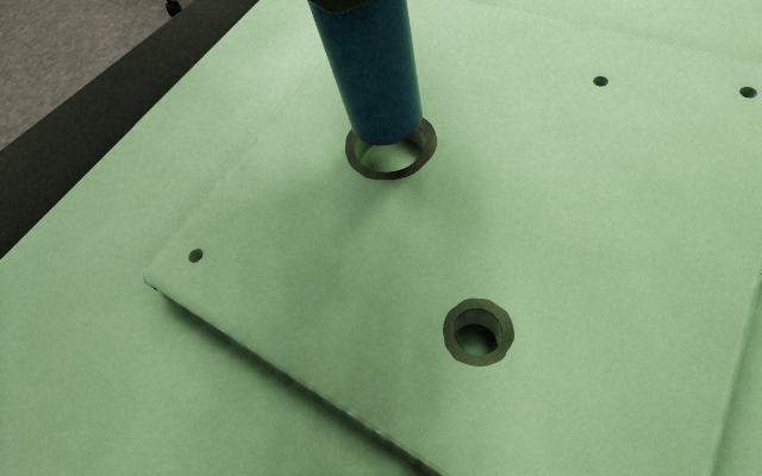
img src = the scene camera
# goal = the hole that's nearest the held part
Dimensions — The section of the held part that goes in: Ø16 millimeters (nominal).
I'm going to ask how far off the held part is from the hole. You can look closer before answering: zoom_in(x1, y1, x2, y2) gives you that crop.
zoom_in(280, 0, 540, 260)
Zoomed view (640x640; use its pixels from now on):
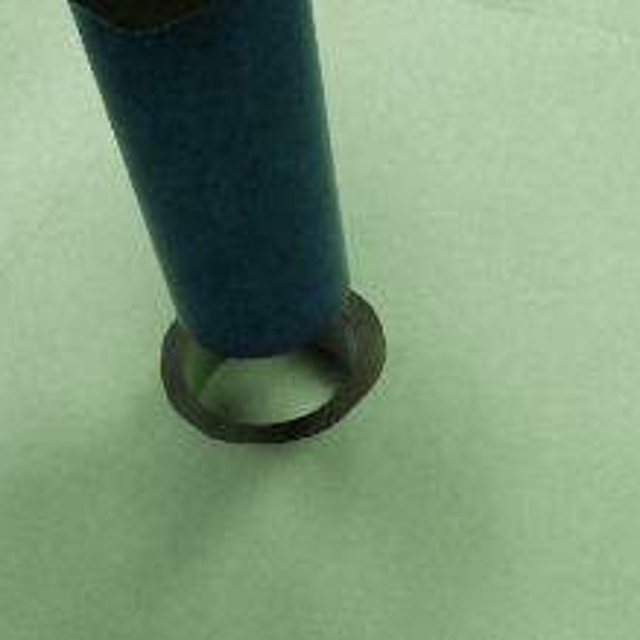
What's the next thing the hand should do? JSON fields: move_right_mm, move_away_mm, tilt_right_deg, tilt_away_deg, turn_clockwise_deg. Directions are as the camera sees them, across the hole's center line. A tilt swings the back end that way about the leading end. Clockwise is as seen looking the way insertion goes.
{"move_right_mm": -0.5, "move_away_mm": 0.4, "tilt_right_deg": 2, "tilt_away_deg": -1, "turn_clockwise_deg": 0}
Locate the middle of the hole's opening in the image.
(268, 352)
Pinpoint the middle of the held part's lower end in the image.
(262, 293)
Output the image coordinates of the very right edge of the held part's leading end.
(350, 273)
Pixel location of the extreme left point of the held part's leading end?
(176, 314)
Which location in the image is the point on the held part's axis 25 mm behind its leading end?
(203, 40)
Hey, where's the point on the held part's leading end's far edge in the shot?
(251, 232)
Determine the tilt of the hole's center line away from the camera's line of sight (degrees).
41°
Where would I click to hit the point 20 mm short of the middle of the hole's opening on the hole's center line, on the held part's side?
(237, 188)
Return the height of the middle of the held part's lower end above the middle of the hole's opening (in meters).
0.008 m
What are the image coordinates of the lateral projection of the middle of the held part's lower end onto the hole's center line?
(257, 291)
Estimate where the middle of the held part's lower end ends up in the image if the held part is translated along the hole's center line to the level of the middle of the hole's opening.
(274, 354)
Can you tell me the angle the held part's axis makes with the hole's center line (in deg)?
2°
